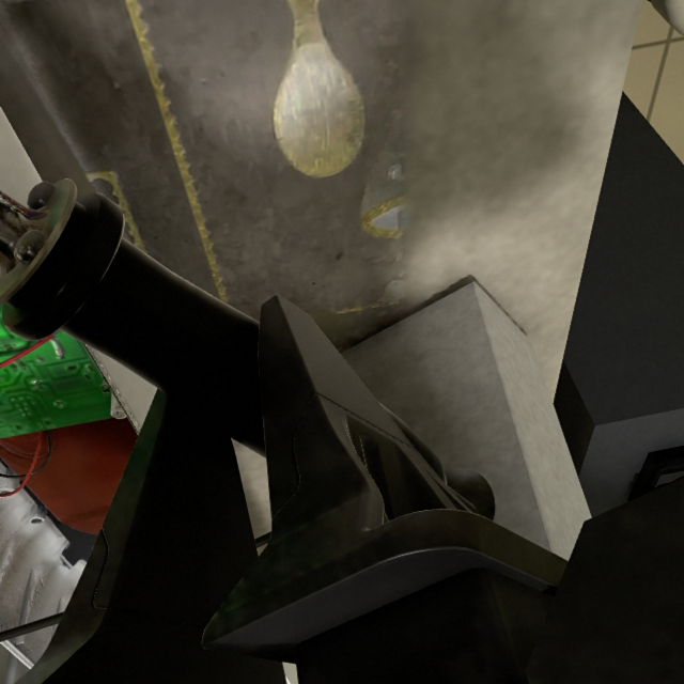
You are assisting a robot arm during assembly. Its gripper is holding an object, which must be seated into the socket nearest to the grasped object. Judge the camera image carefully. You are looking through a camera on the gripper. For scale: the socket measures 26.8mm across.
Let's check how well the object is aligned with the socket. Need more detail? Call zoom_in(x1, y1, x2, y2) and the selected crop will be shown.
zoom_in(330, 374, 640, 684)
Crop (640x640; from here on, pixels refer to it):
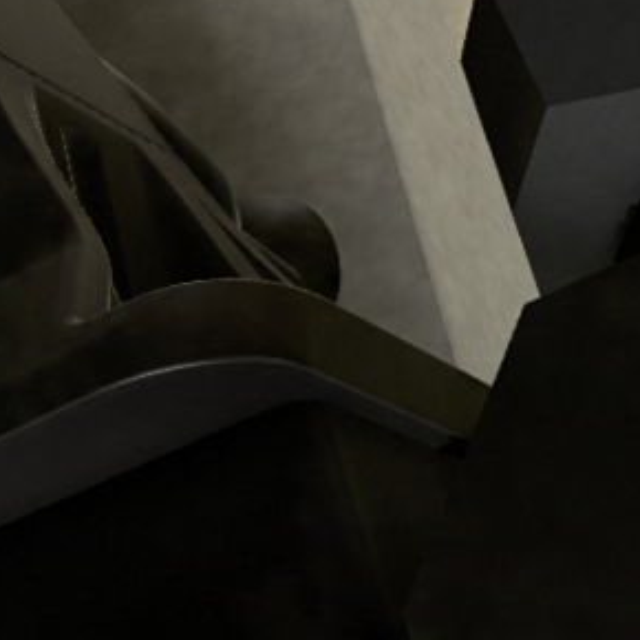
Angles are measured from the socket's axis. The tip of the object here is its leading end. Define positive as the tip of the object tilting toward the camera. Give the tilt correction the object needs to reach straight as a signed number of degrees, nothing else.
-4.1
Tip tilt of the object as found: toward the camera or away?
As found, the tip is tilted 4.1° toward the camera.
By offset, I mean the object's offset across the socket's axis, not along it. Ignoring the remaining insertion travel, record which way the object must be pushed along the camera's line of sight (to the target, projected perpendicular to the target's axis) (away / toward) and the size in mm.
Away, 15.5 mm
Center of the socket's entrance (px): (257, 281)
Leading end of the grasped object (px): (278, 292)
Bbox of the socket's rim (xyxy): [179, 193, 340, 373]
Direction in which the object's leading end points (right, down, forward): [0.64, 0.48, 0.60]
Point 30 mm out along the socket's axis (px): (146, 217)
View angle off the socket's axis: 33.5°
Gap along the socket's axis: 17.8 mm
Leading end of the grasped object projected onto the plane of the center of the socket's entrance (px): (340, 328)
